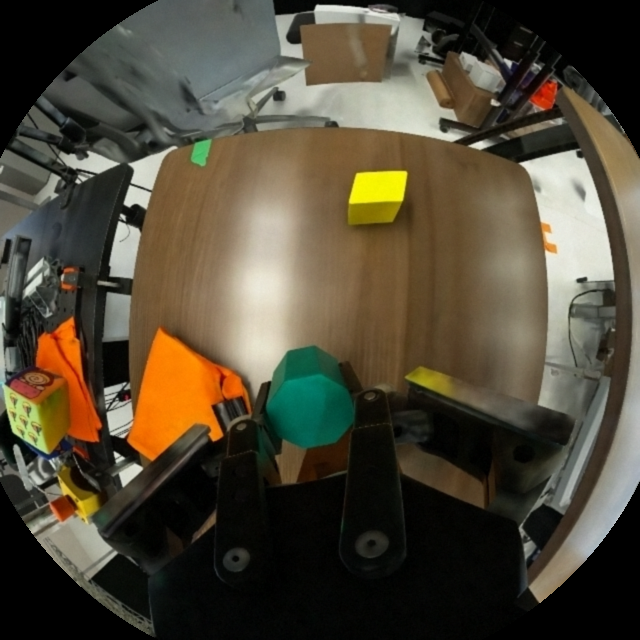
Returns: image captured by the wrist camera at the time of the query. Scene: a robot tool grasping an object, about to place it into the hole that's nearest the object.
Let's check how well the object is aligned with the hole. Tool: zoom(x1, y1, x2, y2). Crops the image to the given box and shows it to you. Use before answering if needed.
zoom(210, 290, 450, 530)
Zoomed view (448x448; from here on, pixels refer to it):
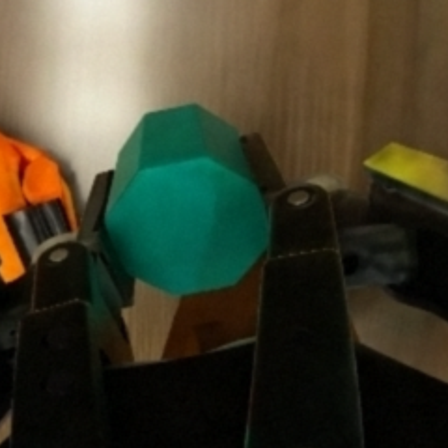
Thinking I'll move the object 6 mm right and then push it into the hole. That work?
Not yet. Tilt the object's tail end 14.7° away from the camera, pivoting on its leading end. Twist it 7.5° clockwise, as seen from its tail end. Then make that move, and push it straight in.
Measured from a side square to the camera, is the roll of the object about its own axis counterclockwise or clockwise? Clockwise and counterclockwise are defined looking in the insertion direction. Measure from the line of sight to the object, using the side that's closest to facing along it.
clockwise
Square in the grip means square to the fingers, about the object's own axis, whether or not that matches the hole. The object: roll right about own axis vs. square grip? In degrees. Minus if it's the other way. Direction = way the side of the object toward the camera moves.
+1.0
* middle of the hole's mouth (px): (247, 350)
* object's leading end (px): (199, 247)
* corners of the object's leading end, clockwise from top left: (167, 218), (222, 207), (241, 284), (169, 298)
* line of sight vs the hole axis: 55.4°
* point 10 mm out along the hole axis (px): (240, 325)
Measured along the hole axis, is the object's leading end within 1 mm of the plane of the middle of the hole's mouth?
no
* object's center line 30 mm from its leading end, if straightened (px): (172, 150)
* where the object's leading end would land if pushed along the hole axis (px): (230, 354)
